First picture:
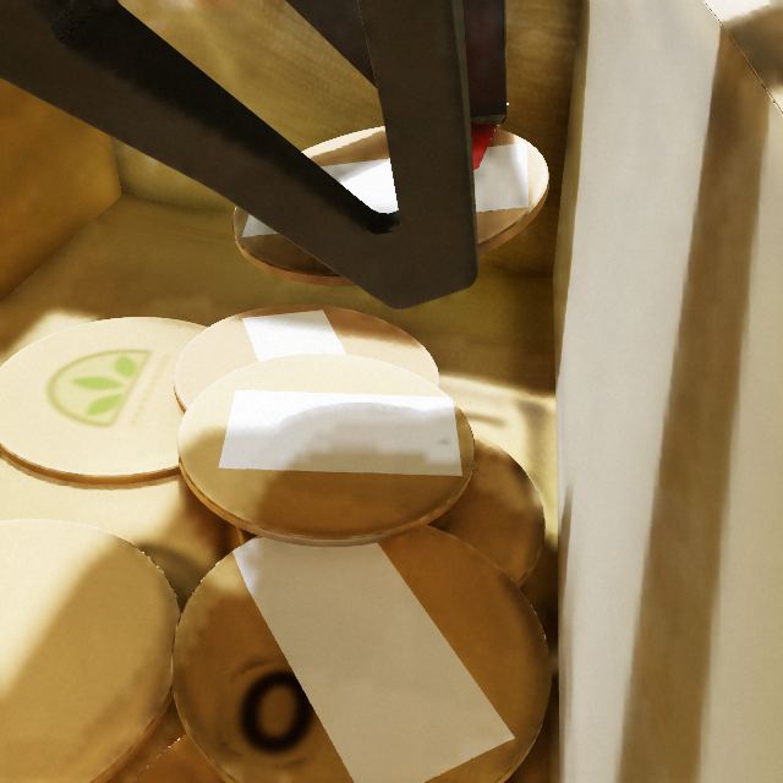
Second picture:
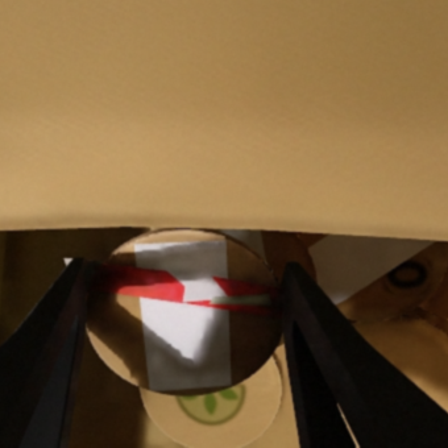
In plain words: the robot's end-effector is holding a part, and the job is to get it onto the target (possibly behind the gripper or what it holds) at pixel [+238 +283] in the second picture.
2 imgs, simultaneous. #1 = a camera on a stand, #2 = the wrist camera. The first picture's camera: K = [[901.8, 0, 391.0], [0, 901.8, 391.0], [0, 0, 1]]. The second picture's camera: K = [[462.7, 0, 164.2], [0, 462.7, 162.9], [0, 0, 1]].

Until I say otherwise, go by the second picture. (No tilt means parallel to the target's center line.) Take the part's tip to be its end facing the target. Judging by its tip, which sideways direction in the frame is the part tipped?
Left
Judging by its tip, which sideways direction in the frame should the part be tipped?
Right
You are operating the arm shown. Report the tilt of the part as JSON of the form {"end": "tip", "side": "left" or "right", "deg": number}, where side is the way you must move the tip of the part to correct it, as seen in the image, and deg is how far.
{"end": "tip", "side": "right", "deg": 6}
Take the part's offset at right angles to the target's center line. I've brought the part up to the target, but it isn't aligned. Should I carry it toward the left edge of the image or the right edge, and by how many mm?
The right edge, 16.7 mm
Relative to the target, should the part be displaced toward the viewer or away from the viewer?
Away from the viewer
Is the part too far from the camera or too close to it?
Too close to the camera, by 5.4 mm.
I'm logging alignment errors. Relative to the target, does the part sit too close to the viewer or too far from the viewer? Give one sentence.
It sits too close to the viewer.
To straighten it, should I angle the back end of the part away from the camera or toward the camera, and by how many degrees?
Toward the camera, 13 degrees
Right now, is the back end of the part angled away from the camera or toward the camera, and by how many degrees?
Away from the camera, 13 degrees
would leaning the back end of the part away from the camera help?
no
